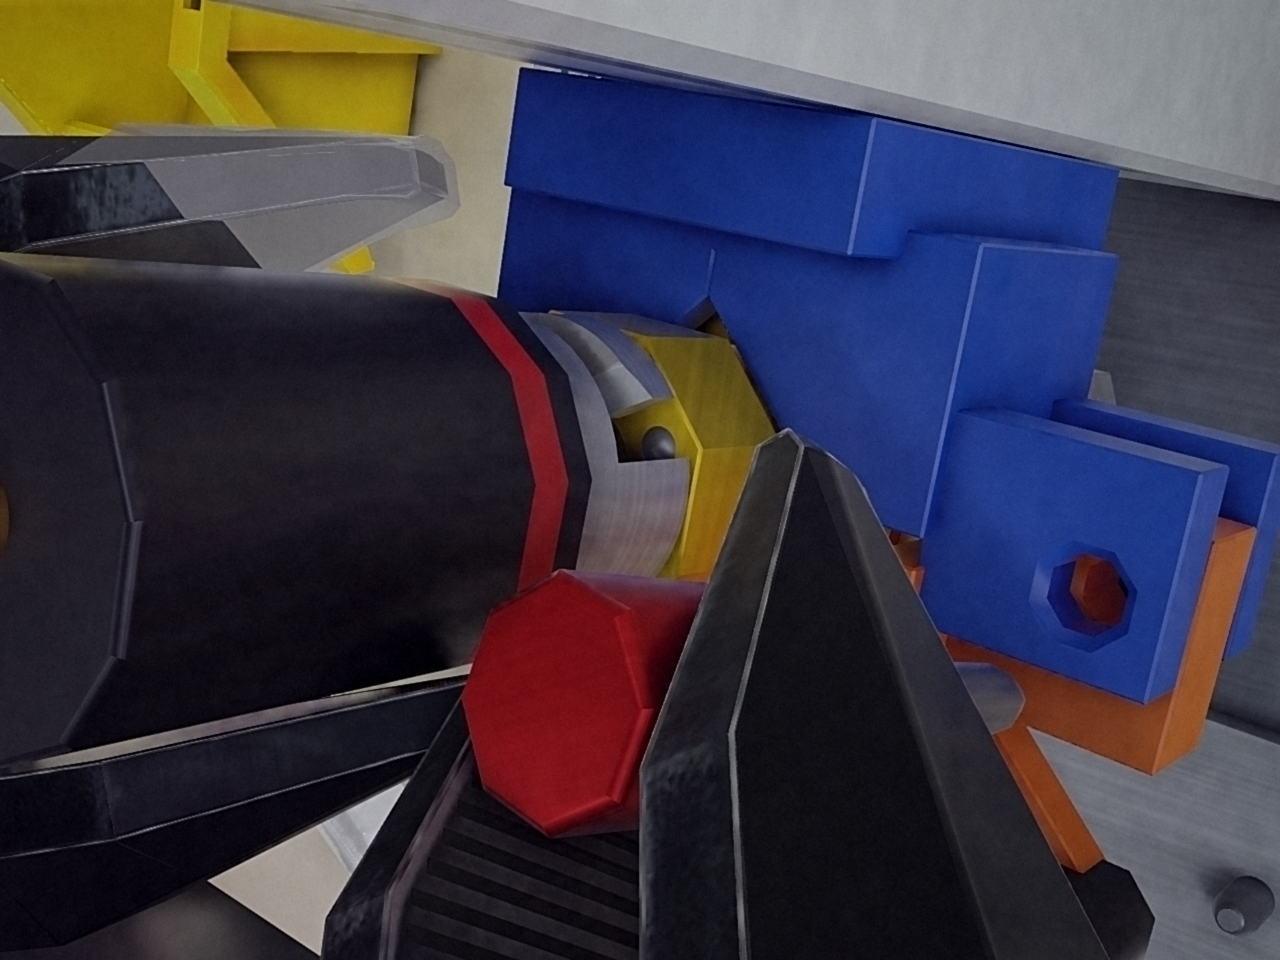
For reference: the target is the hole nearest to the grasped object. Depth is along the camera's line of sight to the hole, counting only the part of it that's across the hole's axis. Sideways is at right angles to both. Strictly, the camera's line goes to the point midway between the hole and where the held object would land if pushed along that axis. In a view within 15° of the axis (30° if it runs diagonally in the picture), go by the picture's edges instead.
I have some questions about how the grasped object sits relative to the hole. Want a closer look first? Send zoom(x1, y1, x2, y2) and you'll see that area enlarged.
zoom(770, 440, 1270, 940)
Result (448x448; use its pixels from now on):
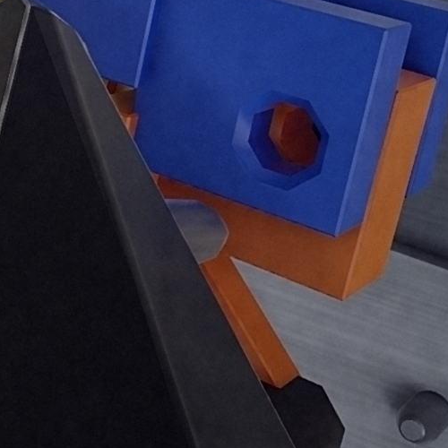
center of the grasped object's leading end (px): [217, 232]
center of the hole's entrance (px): [279, 140]
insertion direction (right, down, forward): [0.61, -0.08, 0.79]
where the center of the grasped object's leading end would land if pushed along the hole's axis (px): [241, 221]

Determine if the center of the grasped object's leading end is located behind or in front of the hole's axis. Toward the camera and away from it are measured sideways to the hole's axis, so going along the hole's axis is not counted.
behind

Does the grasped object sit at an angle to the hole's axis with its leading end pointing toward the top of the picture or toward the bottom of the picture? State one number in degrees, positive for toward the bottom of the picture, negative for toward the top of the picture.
10

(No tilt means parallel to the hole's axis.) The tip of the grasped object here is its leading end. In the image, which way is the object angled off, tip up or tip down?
Tip down
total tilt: 11°
